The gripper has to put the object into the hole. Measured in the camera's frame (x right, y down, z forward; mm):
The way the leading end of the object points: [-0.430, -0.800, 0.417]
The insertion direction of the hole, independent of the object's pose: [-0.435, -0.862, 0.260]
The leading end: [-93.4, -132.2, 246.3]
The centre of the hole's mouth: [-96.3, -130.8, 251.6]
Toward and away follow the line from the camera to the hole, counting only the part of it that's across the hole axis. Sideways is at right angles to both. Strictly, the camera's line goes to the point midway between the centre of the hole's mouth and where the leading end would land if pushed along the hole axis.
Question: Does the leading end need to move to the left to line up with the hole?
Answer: Yes
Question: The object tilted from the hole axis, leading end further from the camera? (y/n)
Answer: Yes
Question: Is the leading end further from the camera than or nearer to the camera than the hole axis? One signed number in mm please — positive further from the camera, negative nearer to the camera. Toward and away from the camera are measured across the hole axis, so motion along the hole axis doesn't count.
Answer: -5.5
